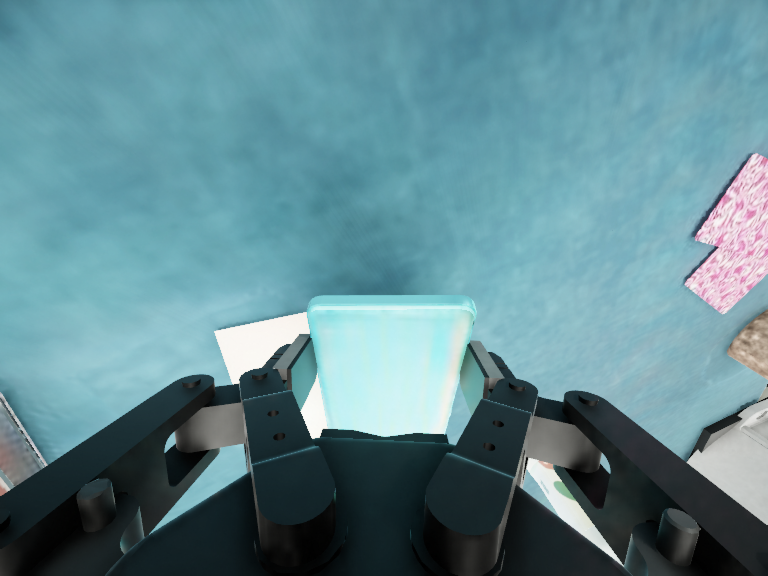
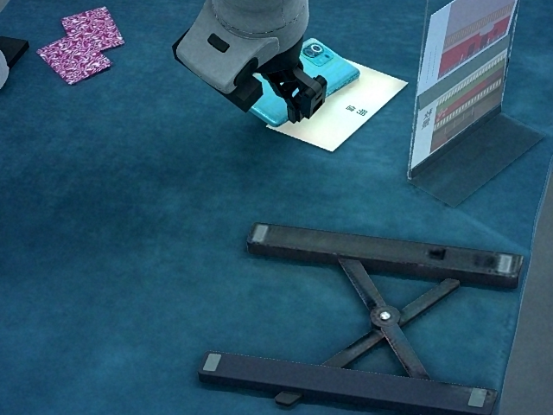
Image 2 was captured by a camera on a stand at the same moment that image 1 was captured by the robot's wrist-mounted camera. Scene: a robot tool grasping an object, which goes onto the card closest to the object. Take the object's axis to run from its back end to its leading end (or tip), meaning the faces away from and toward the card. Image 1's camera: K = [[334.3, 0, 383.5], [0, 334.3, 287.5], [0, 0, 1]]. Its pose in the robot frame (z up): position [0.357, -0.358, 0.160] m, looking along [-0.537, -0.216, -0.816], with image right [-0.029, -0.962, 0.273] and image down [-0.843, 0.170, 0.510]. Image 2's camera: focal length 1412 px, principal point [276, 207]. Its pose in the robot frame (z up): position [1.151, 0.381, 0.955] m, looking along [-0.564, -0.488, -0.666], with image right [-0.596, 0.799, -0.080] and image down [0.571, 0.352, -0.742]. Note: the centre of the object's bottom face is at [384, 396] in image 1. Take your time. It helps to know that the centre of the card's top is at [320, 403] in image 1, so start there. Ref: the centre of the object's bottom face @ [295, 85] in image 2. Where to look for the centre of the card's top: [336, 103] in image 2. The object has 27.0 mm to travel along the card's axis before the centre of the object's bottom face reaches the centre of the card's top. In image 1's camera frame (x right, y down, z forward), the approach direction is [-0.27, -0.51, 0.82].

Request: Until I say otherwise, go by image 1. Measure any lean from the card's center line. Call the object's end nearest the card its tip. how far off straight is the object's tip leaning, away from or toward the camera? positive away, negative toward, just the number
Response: -10°
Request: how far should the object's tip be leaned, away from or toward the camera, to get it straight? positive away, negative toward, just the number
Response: +10°
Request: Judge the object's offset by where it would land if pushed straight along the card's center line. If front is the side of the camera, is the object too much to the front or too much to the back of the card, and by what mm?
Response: Too much to the front, 22.1 mm.
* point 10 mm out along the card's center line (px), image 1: [322, 416]
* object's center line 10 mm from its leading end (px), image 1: [383, 414]
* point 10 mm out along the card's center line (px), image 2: [335, 95]
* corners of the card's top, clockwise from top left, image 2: [261, 124], [338, 56], [409, 82], [334, 154]
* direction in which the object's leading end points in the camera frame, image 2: [-0.28, 0.69, 0.67]
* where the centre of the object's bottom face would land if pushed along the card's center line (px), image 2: [297, 105]
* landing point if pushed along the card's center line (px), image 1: [372, 362]
